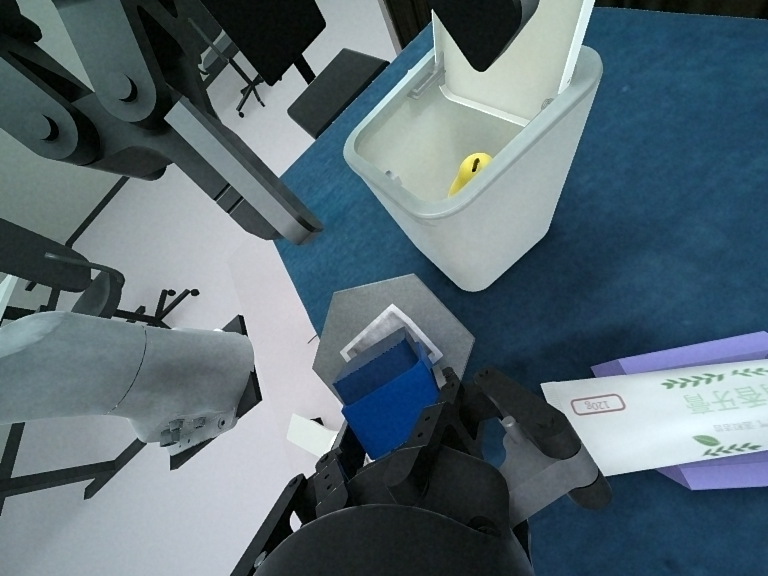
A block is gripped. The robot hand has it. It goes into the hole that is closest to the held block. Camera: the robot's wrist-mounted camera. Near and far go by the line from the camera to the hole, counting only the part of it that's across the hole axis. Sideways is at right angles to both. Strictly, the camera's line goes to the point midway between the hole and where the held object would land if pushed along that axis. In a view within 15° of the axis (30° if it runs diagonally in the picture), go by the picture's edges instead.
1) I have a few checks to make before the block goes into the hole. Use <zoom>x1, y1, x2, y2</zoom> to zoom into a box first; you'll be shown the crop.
<zoom>320, 250, 490, 420</zoom>
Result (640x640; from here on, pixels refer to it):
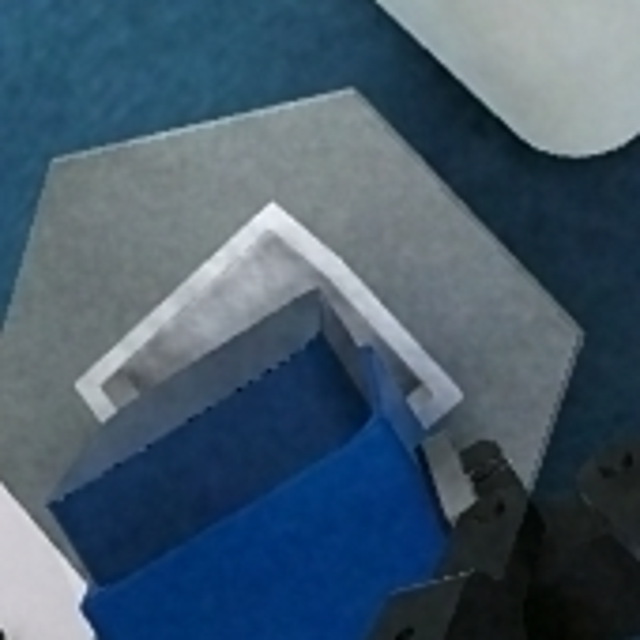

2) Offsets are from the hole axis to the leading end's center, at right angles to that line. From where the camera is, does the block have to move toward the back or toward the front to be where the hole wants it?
front

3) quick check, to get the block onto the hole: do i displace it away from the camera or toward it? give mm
toward the camera, 4.6 mm

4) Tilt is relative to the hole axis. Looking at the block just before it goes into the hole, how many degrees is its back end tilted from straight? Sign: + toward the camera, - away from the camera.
+3°

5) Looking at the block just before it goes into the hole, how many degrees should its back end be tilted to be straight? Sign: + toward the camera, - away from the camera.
-3°

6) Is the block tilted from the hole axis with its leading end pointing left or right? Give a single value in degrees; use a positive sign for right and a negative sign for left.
-4

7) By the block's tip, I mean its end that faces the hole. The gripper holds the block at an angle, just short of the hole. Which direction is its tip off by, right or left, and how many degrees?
Left, 4 degrees

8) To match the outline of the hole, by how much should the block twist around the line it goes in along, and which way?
Anticlockwise, 10°.
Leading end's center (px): [277, 448]
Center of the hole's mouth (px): [259, 393]
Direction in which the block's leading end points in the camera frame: [0.08, -0.01, 1.00]
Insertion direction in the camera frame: [0.17, -0.03, 0.99]
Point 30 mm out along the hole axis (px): [239, 431]

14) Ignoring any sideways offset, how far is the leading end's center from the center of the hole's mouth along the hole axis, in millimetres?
Can't tell exactly from this far: about 4 to 30 mm. A closer look would settle it.
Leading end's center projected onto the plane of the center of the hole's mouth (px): [285, 425]
